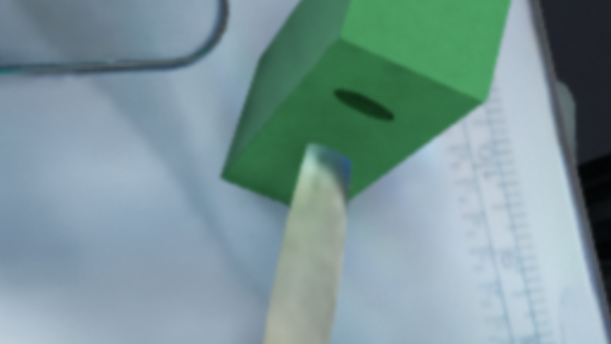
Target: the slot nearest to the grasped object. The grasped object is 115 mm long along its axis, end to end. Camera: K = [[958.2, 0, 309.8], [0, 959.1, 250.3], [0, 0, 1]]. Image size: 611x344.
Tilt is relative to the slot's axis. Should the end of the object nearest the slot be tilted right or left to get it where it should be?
right
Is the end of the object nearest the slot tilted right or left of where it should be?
left
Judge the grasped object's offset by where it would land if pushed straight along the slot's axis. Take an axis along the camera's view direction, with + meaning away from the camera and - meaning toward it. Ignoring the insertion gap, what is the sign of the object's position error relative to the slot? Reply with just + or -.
+
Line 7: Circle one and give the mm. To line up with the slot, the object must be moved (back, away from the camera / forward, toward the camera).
Forward, toward the camera, 4.5 mm
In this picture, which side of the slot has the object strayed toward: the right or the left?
It has strayed toward the left.
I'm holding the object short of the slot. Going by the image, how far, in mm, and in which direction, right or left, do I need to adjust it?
3.7 mm, right
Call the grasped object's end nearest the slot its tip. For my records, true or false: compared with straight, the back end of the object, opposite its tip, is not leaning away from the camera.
True
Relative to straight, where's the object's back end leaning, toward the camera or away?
It's leaning toward the camera.
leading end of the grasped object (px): [329, 154]
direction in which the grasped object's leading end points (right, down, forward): [0.15, -0.85, 0.50]
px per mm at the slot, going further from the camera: 2.4
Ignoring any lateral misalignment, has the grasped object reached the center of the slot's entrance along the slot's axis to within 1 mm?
no
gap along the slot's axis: 10.1 mm
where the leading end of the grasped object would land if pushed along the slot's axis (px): [342, 110]
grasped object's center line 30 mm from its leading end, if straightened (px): [288, 297]
